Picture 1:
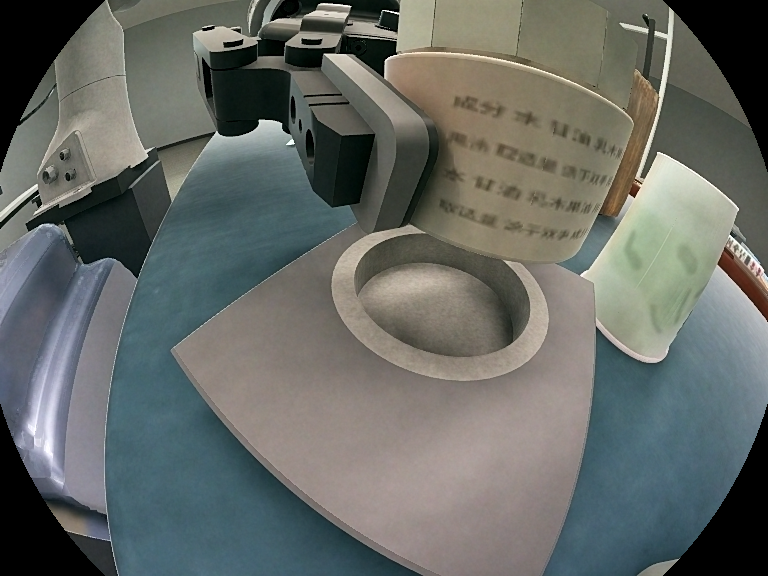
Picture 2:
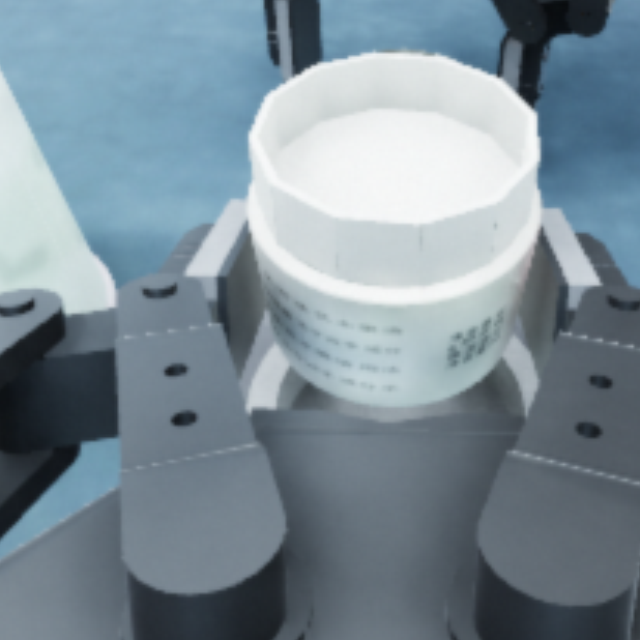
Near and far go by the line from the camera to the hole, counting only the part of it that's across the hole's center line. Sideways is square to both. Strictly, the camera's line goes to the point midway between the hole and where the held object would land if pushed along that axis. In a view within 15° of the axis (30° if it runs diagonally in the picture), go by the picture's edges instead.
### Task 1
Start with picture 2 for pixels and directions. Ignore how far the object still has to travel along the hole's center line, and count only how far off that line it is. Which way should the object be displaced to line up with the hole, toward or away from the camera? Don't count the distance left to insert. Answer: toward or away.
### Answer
toward
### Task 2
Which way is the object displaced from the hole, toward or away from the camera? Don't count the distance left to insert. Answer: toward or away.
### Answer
away
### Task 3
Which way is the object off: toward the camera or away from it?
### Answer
Away from the camera, 4.3 mm.
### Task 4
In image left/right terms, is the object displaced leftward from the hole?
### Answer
Yes
